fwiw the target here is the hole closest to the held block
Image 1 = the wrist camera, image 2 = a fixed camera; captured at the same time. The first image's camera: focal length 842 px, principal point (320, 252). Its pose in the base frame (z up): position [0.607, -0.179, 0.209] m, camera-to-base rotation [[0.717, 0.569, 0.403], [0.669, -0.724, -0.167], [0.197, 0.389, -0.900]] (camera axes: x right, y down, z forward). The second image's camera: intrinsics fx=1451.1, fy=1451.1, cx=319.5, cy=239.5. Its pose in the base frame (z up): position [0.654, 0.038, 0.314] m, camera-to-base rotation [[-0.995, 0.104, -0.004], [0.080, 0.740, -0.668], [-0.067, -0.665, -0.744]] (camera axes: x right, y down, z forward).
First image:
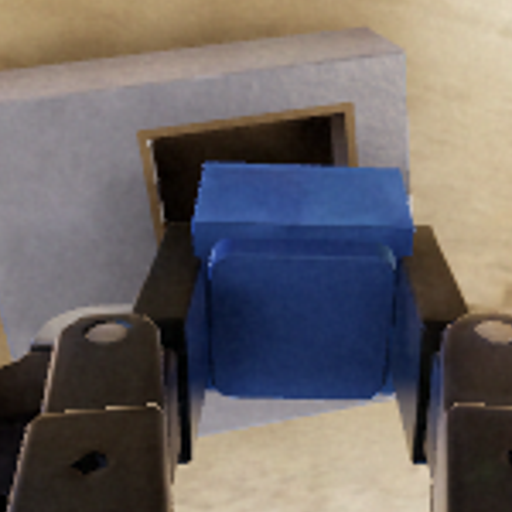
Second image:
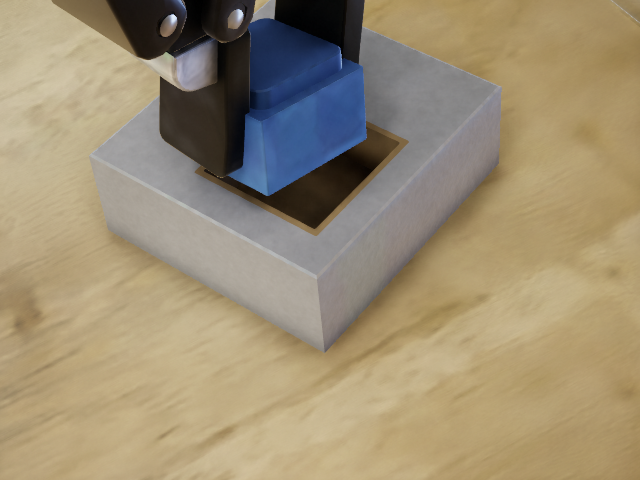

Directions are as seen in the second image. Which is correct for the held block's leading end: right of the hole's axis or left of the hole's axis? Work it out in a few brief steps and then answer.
Leading end at (270, 143), hole at (302, 156)
Gap along the axis ≈ 6.7 mm
Pushed straight in, it lands at (273, 164)
Its miss has a component of 29.1 px left
Scale that way ≈ 4.24 px/mm
Offset = 29.1 / 4.24 = 6.9 mm
Answer: Left
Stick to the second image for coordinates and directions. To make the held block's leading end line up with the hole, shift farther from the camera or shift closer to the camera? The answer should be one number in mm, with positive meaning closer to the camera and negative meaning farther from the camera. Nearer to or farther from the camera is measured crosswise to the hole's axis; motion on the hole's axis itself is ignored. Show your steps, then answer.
The second image: leading end at (270, 143), hole at (302, 156)
The first image: leading end at (300, 248), hole at (259, 217)
Let g be the gap along the axis, d the offset away from the second image's camera, and s the offset to the right in the second image
s ≈ -6.9 mm
In the second image it looks 3.7 mm out along the axis: 0.71 g + 0.7 d + 0.01 s = 3.7
In the first image it looks 4.6 mm across the axis (right is positive): -0.86 d - 0.51 s = 4.6
Solving: g = 6.5 mm, d = -1.3 mm
Answer: -1.3
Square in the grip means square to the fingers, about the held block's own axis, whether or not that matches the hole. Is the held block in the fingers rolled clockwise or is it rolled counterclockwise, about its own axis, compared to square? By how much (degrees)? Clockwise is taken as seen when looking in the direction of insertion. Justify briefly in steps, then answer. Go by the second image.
Across its leading end, its midline runs from (220, 172) to (319, 117)
Square in the fingers, that would run from (221, 172) to (317, 116)
So it's rolled about 2° clockwise
Answer: Clockwise, 2 degrees
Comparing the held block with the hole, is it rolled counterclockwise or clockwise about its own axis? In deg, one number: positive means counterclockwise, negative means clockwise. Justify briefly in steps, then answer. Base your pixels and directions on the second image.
Across its leading end, its midline runs from (220, 172) to (319, 117)
Matched to the hole, that would run from (226, 174) to (313, 114)
So it's rolled about 7° clockwise
Answer: -7
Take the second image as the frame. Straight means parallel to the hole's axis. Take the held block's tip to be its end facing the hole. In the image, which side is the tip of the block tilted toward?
Left
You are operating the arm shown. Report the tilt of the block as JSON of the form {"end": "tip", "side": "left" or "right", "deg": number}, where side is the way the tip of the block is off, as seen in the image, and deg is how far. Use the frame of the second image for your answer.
{"end": "tip", "side": "left", "deg": 2}
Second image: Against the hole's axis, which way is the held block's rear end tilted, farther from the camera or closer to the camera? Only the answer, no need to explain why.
Farther
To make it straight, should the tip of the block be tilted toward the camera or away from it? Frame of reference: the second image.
The tip should be tilted 13° away from the camera.
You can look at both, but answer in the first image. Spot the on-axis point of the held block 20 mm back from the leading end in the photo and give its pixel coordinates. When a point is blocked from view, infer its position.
(300, 317)
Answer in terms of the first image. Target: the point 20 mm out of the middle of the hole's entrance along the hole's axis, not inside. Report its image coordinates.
(276, 263)
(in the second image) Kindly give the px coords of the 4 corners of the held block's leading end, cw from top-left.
(174, 148), (273, 96), (367, 138), (268, 197)
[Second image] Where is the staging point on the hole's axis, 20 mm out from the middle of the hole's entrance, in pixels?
(295, 94)
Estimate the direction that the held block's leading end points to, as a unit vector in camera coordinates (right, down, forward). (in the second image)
[0.06, 0.82, 0.57]
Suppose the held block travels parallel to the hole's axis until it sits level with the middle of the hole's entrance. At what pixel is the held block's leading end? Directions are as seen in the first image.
(293, 233)
